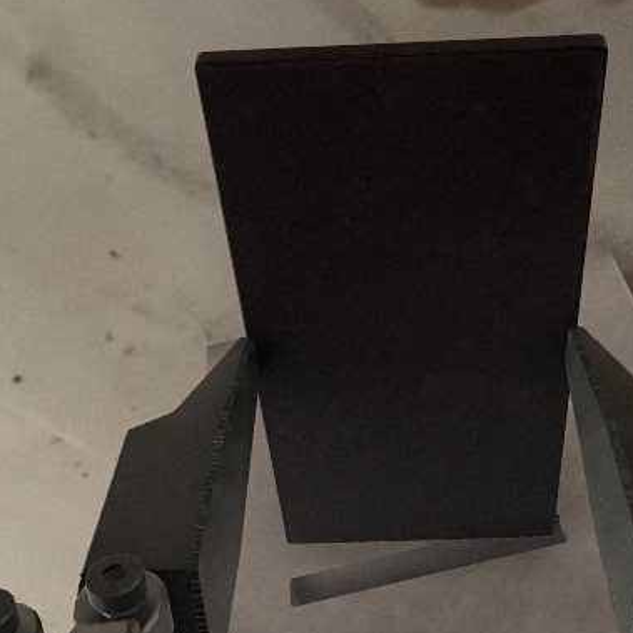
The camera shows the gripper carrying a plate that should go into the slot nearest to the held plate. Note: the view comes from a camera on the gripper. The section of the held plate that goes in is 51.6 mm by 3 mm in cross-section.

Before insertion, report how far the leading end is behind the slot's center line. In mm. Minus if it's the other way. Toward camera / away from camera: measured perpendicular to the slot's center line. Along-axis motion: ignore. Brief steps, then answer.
Leading end at [418, 534], slot at [426, 560]
Gap along the axis ≈ 7.3 mm
Pushed straight in, it lands at [426, 558]
Its miss has a component of 1.8 px away from the viewer
Scale that way ≈ 4.01 px/mm
Offset = 1.8 / 4.01 = 0.4 mm
=> 0.4
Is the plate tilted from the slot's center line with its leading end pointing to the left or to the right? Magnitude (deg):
9 degrees left
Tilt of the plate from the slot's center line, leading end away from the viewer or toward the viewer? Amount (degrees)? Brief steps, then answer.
Leading end at [418, 534]
50 mm back along its center line: [411, 364]
If it were straight, that would be at [356, 343]
The difference has a component of 31.6 px toward the viewer
At about 3.89 px/mm, that's 31.6 / 3.89 = 8.1 mm
Its rear end leans asin(8.1 / 50) = 9° that way, so its leading end points away from the viewer
=> 9 degrees away
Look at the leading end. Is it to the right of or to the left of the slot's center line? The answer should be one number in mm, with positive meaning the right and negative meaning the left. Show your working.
Leading end at [418, 534], slot at [426, 560]
Gap along the axis ≈ 7.3 mm
Pushed straight in, it lands at [426, 558]
Its miss has a component of 1.1 px to the right
Scale that way ≈ 5.07 px/mm
Offset = 1.1 / 5.07 = 0.2 mm
=> 0.2
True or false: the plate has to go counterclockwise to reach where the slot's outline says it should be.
True.
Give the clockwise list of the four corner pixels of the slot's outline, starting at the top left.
[289, 578], [560, 513], [569, 541], [290, 607]
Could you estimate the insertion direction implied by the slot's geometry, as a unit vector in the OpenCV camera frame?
[0.24, 0.77, 0.59]
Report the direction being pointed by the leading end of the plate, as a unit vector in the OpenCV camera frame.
[0.06, 0.71, 0.70]
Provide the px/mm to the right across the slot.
5.1
